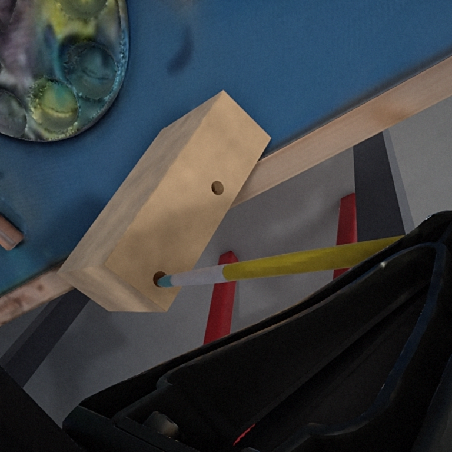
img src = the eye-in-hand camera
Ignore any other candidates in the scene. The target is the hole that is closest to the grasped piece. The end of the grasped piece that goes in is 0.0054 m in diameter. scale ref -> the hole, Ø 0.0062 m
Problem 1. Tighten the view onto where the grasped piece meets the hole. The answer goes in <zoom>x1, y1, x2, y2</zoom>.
<zoom>120, 230, 220, 330</zoom>
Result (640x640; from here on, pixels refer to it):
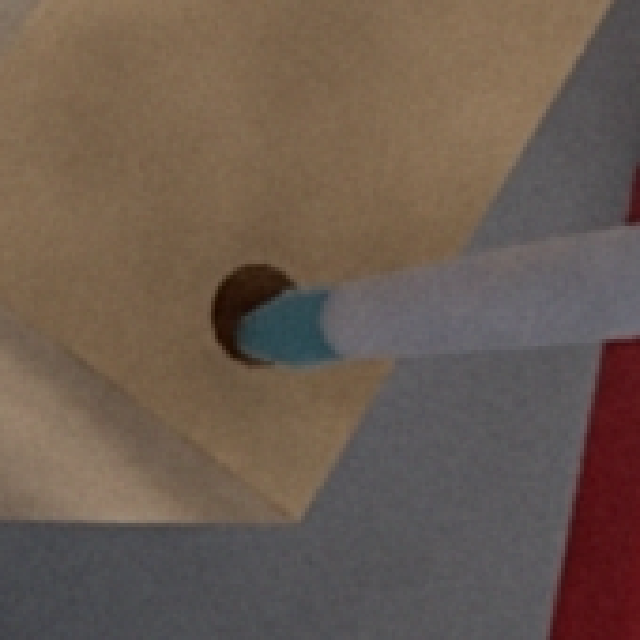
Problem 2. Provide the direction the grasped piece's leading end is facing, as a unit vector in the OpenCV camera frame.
[-0.59, 0.16, 0.79]
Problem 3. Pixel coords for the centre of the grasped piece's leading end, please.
(248, 335)
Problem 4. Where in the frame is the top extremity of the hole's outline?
(253, 262)
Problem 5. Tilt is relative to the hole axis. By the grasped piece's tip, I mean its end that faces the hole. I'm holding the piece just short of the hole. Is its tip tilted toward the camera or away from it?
Toward the camera.
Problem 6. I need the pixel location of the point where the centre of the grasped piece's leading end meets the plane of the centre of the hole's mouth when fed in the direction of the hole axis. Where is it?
(225, 338)
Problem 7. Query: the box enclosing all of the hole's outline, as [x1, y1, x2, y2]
[210, 263, 304, 367]
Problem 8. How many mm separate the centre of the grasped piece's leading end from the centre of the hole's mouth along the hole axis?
3.1 mm
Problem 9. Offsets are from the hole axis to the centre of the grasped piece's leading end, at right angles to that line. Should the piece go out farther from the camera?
Yes
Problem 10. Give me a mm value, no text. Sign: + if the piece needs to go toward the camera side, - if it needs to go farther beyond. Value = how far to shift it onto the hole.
-2.2
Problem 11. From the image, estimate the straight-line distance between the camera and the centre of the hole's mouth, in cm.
20.0 cm
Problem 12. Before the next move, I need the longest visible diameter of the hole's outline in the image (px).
105
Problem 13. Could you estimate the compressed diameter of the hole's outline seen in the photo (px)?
94
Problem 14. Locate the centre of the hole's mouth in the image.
(258, 315)
